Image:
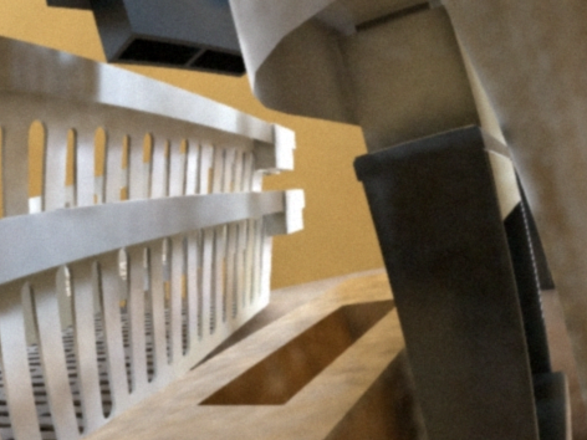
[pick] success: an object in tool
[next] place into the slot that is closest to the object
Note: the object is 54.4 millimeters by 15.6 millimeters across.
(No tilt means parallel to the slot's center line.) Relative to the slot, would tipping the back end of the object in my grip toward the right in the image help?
Yes
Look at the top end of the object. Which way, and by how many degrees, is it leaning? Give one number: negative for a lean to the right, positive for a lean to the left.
+7.7°
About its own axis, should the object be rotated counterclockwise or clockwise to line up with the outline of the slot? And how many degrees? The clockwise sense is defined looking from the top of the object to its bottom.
Counterclockwise, 4.1°
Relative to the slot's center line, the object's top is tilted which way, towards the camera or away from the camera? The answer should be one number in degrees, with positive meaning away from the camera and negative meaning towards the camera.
7.8
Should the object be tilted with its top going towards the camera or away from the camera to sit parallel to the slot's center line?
Towards
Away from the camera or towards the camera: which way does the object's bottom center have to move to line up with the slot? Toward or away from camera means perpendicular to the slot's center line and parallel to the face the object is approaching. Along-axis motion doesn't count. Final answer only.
Towards
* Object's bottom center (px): [195, 57]
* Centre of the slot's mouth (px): [322, 340]
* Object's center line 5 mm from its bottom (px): [188, 39]
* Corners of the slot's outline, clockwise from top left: [195, 405], [342, 305], [406, 297], [283, 405]
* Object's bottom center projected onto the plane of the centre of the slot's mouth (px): [266, 343]
